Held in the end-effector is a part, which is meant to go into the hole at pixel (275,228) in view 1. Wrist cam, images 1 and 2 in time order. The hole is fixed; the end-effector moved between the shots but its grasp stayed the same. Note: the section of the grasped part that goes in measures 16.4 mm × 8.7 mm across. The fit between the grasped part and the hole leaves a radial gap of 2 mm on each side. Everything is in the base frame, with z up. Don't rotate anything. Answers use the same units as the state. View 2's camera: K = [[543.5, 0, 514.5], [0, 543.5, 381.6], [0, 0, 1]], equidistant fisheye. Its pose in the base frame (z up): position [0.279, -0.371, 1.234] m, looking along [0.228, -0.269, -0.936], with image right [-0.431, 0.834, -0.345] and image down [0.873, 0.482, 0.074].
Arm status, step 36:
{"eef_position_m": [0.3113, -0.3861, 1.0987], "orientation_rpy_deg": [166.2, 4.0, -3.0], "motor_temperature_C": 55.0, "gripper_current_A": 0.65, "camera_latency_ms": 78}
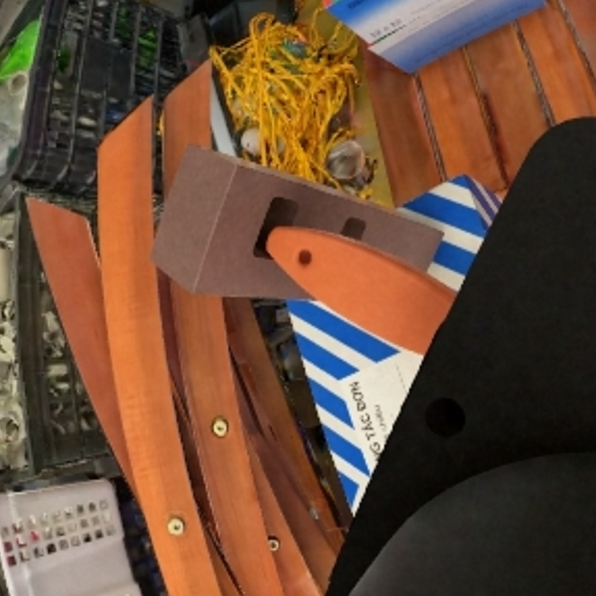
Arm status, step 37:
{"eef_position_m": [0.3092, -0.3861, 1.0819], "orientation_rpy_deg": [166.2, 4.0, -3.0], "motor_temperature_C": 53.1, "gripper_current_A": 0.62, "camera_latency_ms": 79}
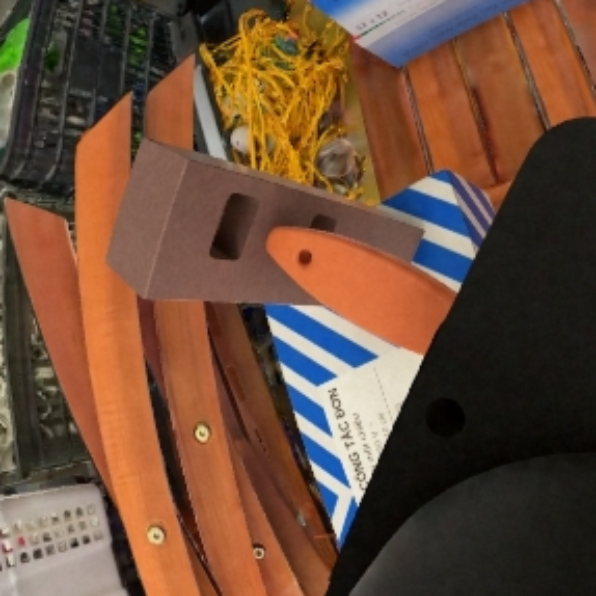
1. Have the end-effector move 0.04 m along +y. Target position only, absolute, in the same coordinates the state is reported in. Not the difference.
[0.3092, -0.3461, 1.0819]
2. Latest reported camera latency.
79 ms
